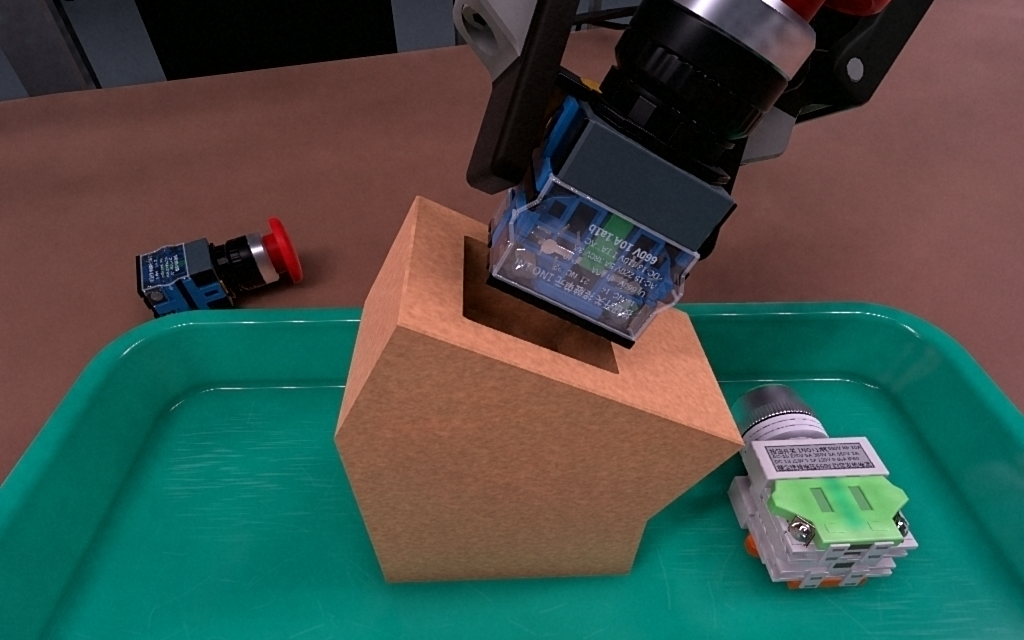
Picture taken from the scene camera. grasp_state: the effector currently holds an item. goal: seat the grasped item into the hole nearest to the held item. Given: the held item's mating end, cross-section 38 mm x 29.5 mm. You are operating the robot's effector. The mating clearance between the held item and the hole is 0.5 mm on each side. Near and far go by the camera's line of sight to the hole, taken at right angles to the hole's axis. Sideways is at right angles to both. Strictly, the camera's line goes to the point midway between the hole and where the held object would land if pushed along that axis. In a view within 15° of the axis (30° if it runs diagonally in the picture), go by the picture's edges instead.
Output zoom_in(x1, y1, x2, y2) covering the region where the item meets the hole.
zoom_in(360, 0, 960, 600)
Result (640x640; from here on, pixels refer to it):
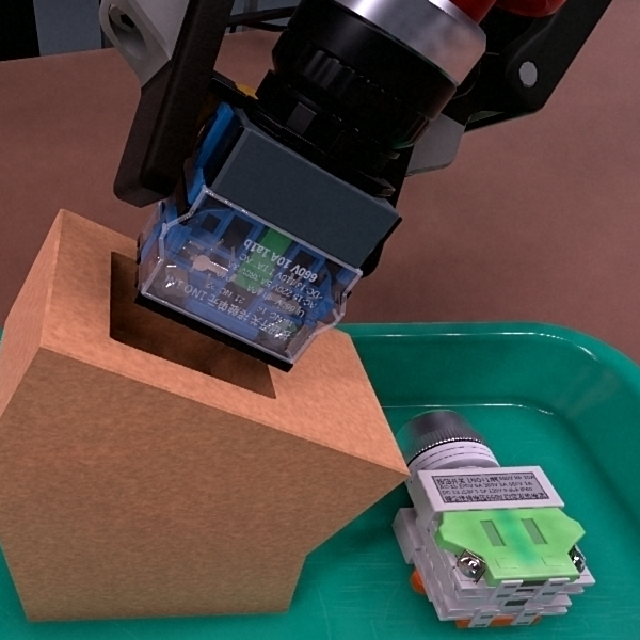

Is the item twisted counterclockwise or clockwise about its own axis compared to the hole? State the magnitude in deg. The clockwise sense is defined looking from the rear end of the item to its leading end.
clockwise, 6°

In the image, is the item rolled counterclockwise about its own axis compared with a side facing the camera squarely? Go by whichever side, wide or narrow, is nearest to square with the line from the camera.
yes

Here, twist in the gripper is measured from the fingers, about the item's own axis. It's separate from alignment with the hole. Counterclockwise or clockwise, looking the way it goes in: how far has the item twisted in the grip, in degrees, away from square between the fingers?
clockwise, 7 degrees

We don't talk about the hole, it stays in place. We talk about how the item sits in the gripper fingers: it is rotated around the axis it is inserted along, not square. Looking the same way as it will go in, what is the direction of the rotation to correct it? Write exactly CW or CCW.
CCW

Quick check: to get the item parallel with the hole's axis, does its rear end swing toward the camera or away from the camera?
toward

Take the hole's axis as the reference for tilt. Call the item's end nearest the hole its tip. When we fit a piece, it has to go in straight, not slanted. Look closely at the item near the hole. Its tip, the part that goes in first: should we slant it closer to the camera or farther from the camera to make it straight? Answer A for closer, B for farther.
B
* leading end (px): [207, 303]
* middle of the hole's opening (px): [191, 322]
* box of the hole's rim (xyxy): [109, 249, 277, 400]
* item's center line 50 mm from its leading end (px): [356, 78]
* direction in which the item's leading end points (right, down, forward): [-0.47, 0.74, 0.47]
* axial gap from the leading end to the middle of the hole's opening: 6 mm
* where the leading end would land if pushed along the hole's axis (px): [192, 323]
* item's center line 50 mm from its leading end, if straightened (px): [367, 88]
